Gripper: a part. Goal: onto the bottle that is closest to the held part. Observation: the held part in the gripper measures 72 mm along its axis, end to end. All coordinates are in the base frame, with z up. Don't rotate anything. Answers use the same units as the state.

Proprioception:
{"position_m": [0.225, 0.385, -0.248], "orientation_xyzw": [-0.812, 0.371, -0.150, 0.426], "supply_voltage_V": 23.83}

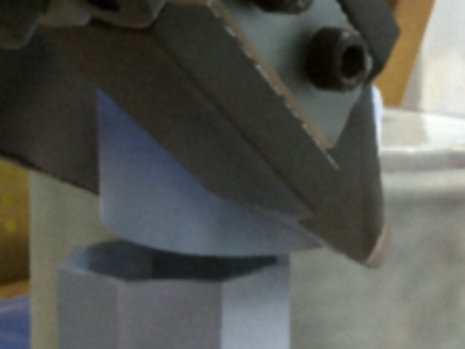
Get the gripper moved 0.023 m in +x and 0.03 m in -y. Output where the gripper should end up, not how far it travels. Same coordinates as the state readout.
[0.248, 0.355, -0.248]
